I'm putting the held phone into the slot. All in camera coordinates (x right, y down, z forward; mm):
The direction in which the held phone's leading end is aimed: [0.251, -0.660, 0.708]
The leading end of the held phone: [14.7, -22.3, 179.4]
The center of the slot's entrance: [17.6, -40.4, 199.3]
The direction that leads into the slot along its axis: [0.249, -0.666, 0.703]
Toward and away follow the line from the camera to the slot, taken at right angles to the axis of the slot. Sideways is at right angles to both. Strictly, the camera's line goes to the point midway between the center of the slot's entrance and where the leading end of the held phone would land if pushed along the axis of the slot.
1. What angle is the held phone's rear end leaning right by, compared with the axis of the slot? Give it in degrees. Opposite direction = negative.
-0.2
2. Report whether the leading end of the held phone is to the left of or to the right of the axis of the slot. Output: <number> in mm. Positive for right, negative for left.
3.7
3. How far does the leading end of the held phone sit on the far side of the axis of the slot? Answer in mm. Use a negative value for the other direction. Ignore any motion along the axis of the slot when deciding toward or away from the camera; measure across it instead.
-1.4
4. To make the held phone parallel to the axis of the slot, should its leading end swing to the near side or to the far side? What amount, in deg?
near side, 0.4°
